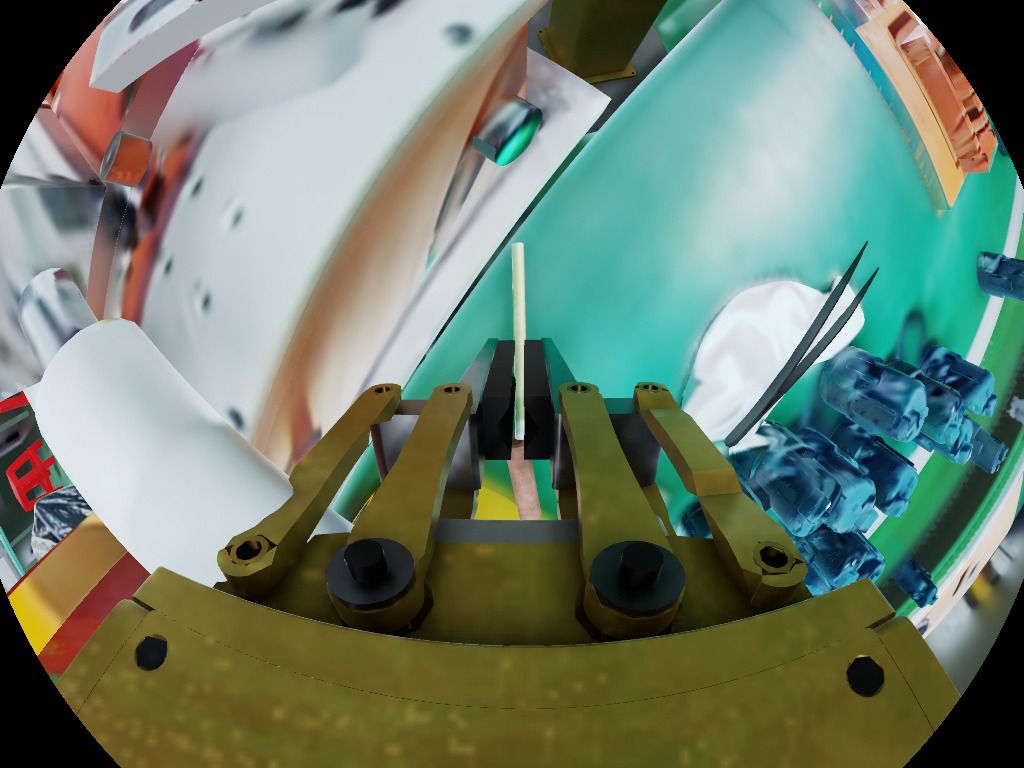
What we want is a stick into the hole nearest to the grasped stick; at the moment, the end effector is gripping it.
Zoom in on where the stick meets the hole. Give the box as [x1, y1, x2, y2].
[460, 370, 560, 470]
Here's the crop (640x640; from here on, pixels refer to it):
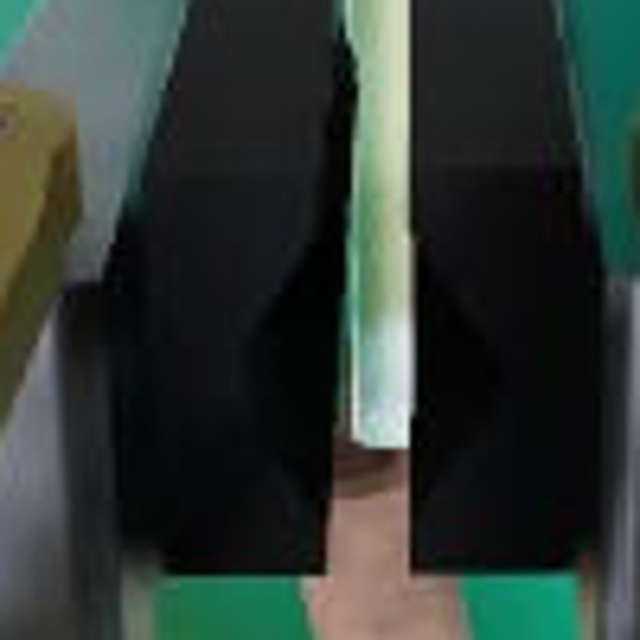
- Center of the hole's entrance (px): [357, 461]

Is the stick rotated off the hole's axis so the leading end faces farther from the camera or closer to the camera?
Closer

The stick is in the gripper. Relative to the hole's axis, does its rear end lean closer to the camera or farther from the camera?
Farther

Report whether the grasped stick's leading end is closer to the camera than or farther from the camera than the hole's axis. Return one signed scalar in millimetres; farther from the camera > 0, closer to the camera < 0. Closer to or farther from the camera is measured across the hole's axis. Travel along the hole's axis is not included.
-2

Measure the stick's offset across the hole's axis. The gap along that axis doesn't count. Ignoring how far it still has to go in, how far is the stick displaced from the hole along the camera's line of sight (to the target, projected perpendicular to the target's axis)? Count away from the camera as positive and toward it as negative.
-2 mm
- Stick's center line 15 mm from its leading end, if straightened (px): [356, 250]
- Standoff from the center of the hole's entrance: 3 mm
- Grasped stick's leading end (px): [391, 435]

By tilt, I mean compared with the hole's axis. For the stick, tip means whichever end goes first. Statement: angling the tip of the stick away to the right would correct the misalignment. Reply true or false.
true

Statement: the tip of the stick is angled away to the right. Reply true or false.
false
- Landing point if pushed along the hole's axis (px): [397, 466]
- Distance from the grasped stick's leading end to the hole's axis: 4 mm
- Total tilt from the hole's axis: 11°
